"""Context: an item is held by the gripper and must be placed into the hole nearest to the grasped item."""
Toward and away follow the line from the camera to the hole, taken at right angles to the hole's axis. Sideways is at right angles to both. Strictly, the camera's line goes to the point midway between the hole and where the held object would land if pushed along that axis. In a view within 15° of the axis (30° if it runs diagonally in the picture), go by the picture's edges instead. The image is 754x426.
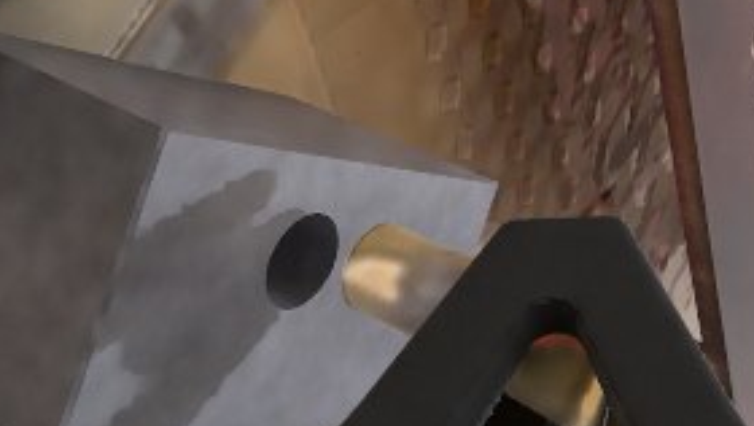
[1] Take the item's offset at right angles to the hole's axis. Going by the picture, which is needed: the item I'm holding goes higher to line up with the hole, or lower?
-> lower

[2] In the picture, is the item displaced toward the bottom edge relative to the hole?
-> No

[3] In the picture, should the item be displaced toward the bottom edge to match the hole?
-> Yes

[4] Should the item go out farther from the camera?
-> Yes

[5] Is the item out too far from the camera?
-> No
